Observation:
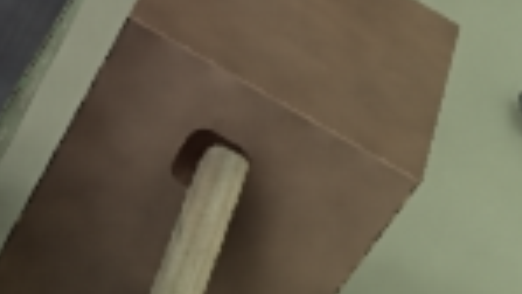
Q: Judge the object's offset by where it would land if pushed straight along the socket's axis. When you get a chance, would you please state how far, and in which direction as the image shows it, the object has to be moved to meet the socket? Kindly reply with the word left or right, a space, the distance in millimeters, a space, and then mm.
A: left 2.1 mm

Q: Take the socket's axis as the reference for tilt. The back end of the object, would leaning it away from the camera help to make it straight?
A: No

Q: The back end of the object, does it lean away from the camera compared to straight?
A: Yes

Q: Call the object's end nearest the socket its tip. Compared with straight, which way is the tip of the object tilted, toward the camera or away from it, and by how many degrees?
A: Toward the camera, 12°

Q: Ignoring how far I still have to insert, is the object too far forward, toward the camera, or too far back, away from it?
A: It's too far forward.

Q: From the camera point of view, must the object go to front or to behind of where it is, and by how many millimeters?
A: To behind, 3.7 mm

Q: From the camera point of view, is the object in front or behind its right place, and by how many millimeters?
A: In front, 3.7 mm
